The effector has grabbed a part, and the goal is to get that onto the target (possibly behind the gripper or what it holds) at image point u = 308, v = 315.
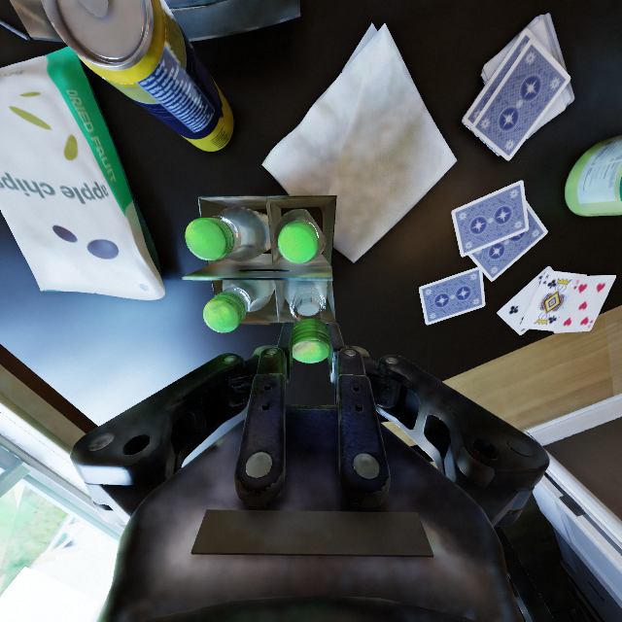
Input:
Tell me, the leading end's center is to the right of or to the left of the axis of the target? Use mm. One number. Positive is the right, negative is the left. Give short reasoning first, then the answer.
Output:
Leading end at [310, 331], target at [308, 315]
Gap along the axis ≈ 8.0 mm
Pushed straight on, it lands at [309, 326]
Its miss has a component of 1.2 px to the right
Scale that way ≈ 1.41 px/mm
Offset = 1.2 / 1.41 = 0.9 mm
So: +0.9
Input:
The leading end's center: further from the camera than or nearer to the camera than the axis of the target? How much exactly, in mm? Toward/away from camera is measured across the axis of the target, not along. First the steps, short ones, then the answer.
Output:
Leading end at [310, 331], target at [308, 315]
Gap along the axis ≈ 8.0 mm
Pushed straight on, it lands at [309, 326]
Its miss has a component of 10.8 px further from the camera
Scale that way ≈ 1.3 px/mm
Offset = 10.8 / 1.3 = 8.3 mm
So: Further, 8.3 mm
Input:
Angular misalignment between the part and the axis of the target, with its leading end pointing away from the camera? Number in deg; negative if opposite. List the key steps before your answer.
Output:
If it were straight, the part would be seen about 26° from end-on
It's seen about 50° from end-on
Its tail end leans 50 - 26 = 24° further from the camera, so its leading end points nearer to the camera
So: -24
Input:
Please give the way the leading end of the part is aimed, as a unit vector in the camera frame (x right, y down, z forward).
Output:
[-0.03, -0.71, 0.71]
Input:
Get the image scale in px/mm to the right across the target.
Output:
1.4
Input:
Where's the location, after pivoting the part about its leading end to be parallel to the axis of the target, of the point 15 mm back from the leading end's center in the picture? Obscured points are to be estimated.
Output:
[310, 341]
